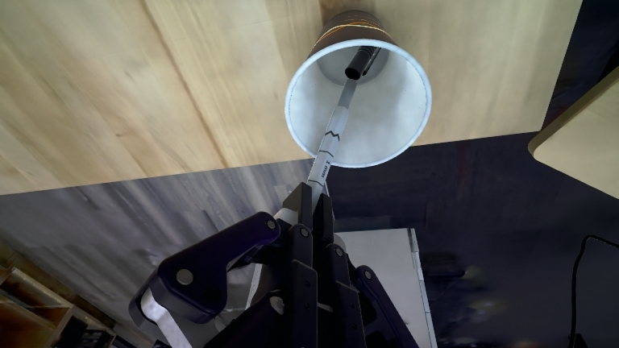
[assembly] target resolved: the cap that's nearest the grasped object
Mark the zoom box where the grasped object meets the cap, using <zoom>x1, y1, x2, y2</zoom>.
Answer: <zoom>310, 50, 410, 150</zoom>
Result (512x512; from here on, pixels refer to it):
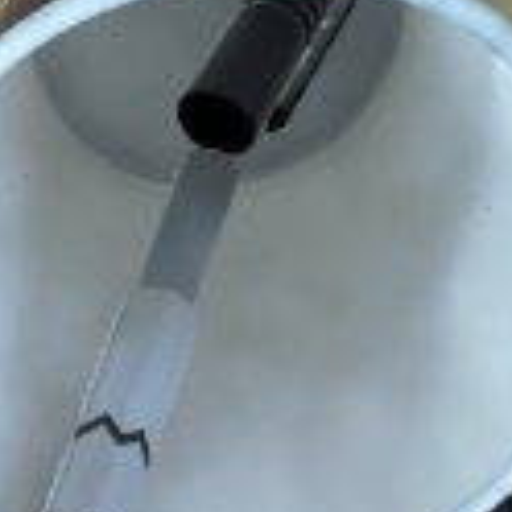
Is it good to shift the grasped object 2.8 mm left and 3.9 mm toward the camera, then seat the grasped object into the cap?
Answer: Not yet. Swing the grasped object's rear end 8 degrees left and 4 degrees away from the camera, pivoting on its leading end. Then make that move, and push it straight in.
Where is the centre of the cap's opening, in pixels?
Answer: (215, 123)
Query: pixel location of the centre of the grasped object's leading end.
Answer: (209, 171)
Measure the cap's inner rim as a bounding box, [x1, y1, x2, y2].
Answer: [182, 94, 249, 151]
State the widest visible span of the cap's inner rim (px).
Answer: 72
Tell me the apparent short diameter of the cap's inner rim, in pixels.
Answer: 49
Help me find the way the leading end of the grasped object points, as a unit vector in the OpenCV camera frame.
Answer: [0.32, -0.85, 0.42]
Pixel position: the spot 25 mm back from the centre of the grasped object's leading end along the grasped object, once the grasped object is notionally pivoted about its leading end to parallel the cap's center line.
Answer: (134, 298)
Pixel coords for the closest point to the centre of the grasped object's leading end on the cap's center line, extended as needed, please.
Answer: (202, 145)
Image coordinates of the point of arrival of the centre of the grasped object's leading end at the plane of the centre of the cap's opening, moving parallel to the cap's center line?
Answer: (222, 149)
